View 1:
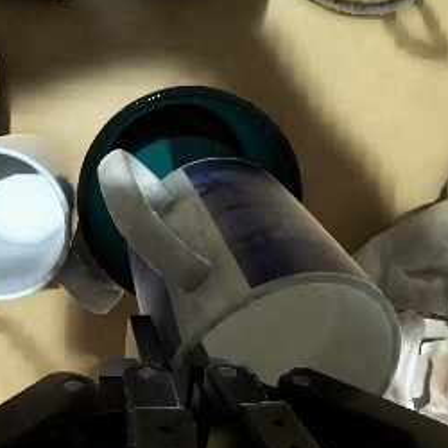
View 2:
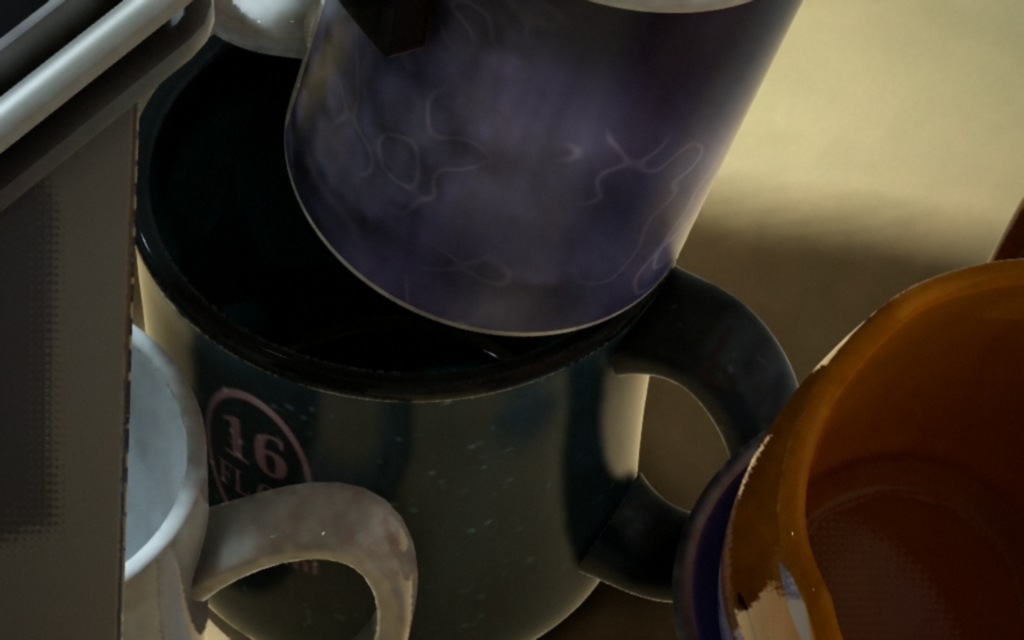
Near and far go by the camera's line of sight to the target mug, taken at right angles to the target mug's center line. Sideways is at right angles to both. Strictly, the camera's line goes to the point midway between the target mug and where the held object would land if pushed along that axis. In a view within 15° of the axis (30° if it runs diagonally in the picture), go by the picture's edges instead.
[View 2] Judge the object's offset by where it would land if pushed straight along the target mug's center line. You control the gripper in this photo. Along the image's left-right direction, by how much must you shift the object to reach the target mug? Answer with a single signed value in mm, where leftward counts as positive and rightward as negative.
+13.9 mm

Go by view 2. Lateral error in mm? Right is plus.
13.9 mm

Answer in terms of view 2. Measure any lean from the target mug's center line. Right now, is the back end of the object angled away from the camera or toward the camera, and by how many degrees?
Toward the camera, 5 degrees

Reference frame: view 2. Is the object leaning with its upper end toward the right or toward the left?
Its upper end is leaning toward the right.

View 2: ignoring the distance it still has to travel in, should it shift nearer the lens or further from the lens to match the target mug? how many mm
further from the lens, 6.6 mm

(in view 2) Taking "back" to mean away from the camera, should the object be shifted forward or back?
back

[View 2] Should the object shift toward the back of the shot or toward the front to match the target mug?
Toward the back
